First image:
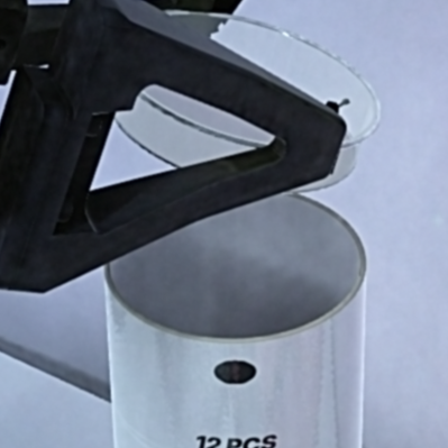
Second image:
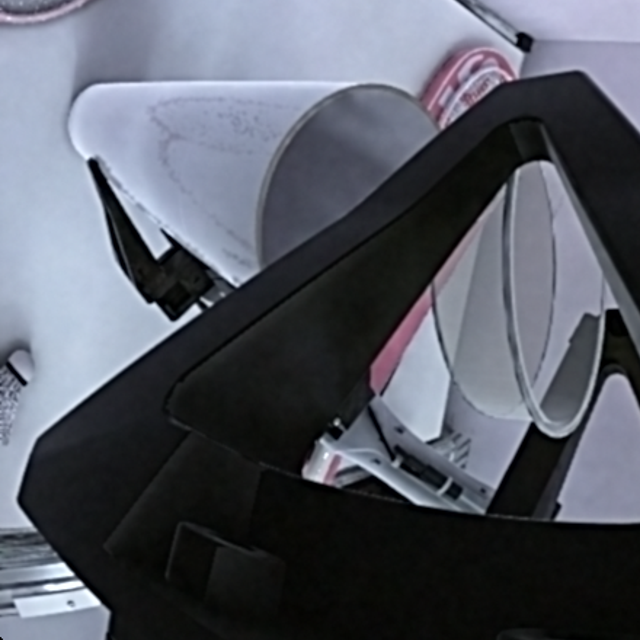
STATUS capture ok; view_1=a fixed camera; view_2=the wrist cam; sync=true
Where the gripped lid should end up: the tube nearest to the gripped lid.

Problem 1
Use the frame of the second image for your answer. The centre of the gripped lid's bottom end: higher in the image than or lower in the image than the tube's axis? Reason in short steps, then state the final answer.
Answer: Leading end at (508, 261), tube at (372, 218)
Gap along the axis ≈ 40.3 mm
Pushed straight in, it lands at (373, 221)
Its miss has a component of 2.7 px down in the image
Scale that way ≈ 4.08 px/mm
Offset = 2.7 / 4.08 = 0.7 mm
Final answer: Lower
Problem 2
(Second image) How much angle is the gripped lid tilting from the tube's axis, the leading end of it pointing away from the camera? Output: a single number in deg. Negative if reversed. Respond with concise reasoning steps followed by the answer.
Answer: If it were straight, the gripped lid would be seen about 59° from end-on
It's seen about 68° from end-on
Its back end leans 68 - 59 = 9° away from the camera, so its leading end points toward the camera
Final answer: -9
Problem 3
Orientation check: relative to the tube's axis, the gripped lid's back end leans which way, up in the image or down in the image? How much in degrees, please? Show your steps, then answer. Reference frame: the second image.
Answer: Leading end at (508, 261)
10 mm back along its center line: (557, 260)
If it were straight, that would be at (552, 273)
The difference has a component of 13.2 px up in the image
At about 5.25 px/mm, that's 13.2 / 5.25 = 2.5 mm
Its back end leans asin(2.5 / 10) = 14° that way, so its leading end points down in the image
Final answer: Up, 14 degrees
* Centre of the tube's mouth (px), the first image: (234, 259)
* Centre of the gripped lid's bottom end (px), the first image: (232, 125)
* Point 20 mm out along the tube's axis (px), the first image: (233, 193)
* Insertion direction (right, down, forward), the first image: [0.03, 0.81, 0.59]
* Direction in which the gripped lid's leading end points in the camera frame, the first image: [-0.24, 0.83, 0.49]
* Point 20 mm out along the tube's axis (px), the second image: (431, 236)
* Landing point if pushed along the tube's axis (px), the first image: (234, 261)
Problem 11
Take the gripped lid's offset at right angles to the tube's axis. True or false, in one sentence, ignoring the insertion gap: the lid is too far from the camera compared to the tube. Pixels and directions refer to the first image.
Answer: False, it is not too far from the camera.
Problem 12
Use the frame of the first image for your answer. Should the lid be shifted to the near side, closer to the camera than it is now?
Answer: No
